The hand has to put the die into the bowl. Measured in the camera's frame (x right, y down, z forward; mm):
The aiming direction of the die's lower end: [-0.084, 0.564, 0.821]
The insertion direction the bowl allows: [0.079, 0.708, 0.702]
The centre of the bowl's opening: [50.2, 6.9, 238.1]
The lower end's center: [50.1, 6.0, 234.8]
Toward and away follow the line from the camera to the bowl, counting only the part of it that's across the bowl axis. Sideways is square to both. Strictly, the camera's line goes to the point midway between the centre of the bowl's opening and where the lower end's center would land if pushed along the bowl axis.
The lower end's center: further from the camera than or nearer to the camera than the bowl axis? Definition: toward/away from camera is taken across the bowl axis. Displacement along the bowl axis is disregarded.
Nearer
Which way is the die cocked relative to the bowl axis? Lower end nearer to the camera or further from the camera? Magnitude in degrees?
Further, 9 degrees
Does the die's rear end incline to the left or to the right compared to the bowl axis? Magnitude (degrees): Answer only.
Right, 11 degrees
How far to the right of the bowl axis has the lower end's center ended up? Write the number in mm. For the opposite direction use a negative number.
0
